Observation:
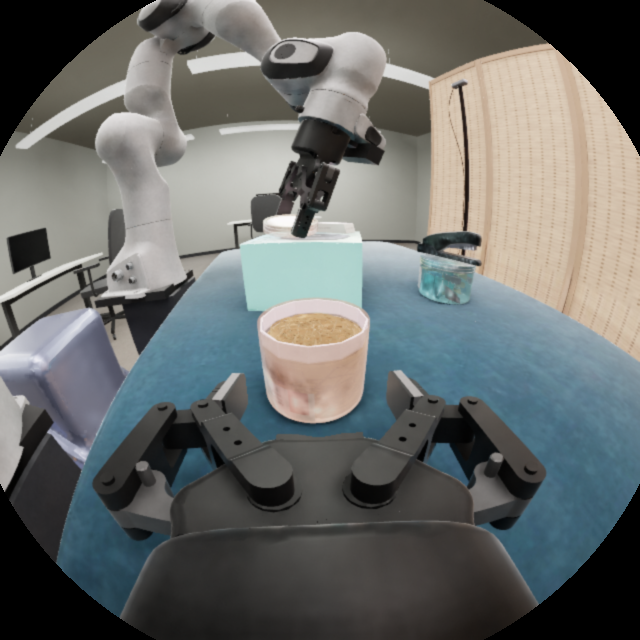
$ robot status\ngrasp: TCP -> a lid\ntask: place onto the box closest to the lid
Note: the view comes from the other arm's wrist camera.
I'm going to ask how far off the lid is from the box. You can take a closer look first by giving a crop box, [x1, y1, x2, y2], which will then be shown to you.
[120, 100, 450, 430]
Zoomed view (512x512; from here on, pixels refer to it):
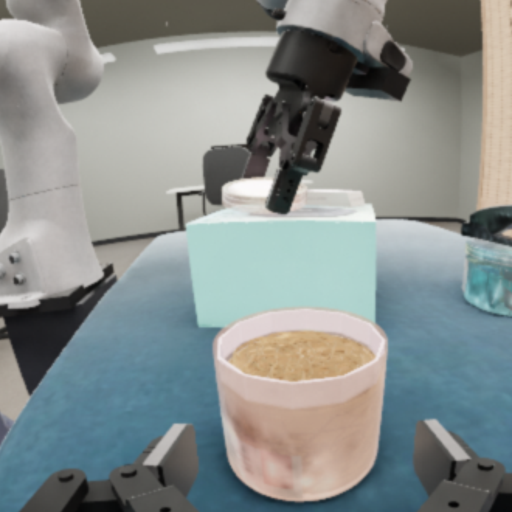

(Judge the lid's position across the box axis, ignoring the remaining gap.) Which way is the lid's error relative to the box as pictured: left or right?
Left

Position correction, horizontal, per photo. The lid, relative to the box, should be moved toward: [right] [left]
Right

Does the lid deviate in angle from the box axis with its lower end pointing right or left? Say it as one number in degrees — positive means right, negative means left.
-3

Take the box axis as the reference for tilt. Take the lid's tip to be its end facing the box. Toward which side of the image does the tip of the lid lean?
Left

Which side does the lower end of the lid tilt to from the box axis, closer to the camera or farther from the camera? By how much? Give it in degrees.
11° farther

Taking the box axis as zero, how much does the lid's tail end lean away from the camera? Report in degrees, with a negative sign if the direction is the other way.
-11
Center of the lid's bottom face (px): [264, 200]
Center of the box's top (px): [292, 209]
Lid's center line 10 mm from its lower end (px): [264, 191]
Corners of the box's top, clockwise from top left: [184, 223], [240, 204], [371, 203], [376, 220]
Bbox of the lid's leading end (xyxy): [222, 190, 306, 213]
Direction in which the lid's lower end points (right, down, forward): [-0.06, 0.80, 0.59]
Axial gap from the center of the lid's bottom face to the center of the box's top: 10 mm
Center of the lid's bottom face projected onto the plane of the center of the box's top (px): [264, 211]
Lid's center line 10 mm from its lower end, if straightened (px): [264, 190]
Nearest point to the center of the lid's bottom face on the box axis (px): [292, 199]
